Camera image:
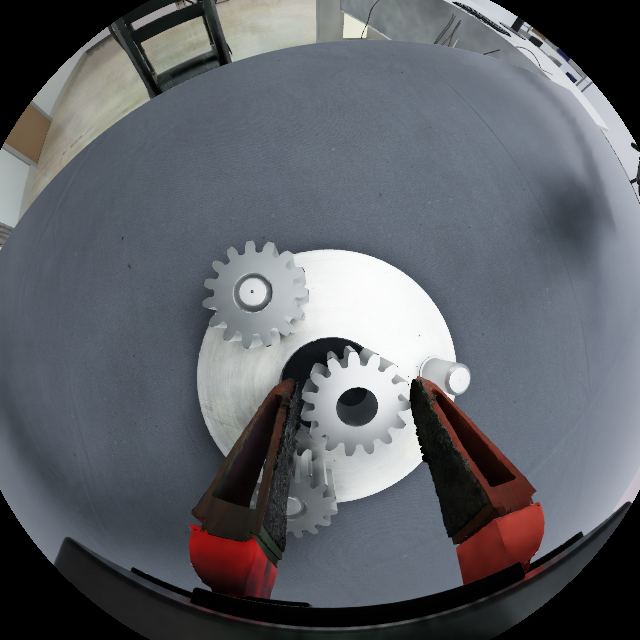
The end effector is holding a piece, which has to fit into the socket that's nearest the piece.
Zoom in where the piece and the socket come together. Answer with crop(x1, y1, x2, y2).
crop(230, 270, 490, 530)
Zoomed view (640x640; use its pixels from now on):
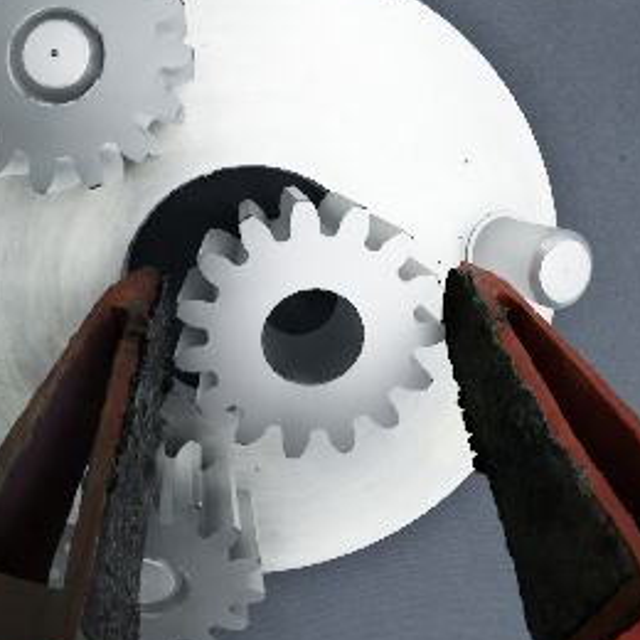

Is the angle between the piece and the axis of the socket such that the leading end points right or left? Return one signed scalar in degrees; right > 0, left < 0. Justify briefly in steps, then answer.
Leading end at (298,297)
20 mm back along its center line: (309,328)
If it were straight, that would be at (317,325)
The difference has a component of 8.2 px left
At about 6.22 px/mm, that's 8.2 / 6.22 = 1.3 mm
Its tail end leans asin(1.3 / 20) = 4° that way, so its leading end points right
Answer: +4

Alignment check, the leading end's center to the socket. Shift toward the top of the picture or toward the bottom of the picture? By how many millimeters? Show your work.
Leading end at (298,297), socket at (251,295)
Gap along the axis ≈ 4.2 mm
Pushed straight in, it lands at (294,292)
Its miss has a component of 2.6 px toward the top of the picture
Scale that way ≈ 4.92 px/mm
Offset = 2.6 / 4.92 = 0.5 mm
Answer: 0.5 mm down

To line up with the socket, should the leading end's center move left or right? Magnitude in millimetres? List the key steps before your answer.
Leading end at (298,297), socket at (251,295)
Gap along the axis ≈ 4.2 mm
Pushed straight in, it lands at (294,292)
Its miss has a component of 43.4 px right
Scale that way ≈ 5.08 px/mm
Offset = 43.4 / 5.08 = 8.5 mm
Answer: 8.5 mm left
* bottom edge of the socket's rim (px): (250,413)
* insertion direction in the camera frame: [-0.04, 0.05, 1.00]
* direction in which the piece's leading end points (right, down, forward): [0.03, 0.03, 1.00]
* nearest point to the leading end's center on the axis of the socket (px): (253,301)
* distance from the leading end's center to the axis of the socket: 8.6 mm
